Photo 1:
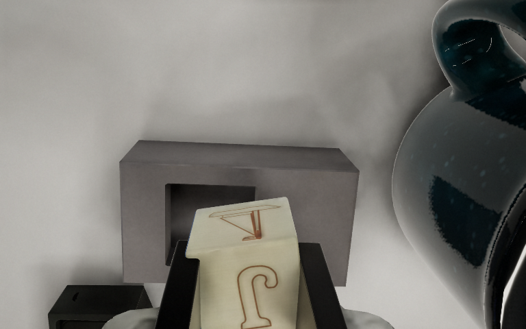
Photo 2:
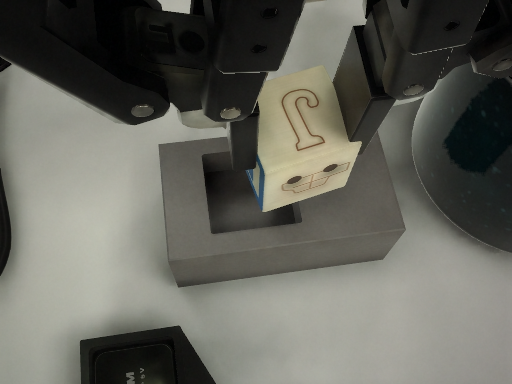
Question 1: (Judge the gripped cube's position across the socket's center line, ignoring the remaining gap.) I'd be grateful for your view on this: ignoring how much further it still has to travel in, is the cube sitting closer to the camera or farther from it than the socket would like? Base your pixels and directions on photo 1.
closer
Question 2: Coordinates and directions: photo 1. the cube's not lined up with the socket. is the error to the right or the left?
to the right
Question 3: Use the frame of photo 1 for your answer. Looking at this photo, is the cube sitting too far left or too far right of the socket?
It's sitting too far right.
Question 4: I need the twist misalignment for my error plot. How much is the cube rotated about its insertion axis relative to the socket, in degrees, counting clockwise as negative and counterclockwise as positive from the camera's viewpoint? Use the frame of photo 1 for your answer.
11°
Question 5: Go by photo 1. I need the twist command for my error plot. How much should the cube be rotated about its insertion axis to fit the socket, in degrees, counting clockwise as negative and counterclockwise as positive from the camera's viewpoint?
-11°
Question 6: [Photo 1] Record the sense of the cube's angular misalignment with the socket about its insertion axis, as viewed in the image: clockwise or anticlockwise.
anticlockwise
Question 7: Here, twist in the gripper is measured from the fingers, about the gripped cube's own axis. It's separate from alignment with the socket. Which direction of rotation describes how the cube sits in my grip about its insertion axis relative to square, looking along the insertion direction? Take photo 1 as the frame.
Counterclockwise
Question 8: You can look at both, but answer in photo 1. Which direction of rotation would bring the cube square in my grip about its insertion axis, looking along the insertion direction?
Clockwise
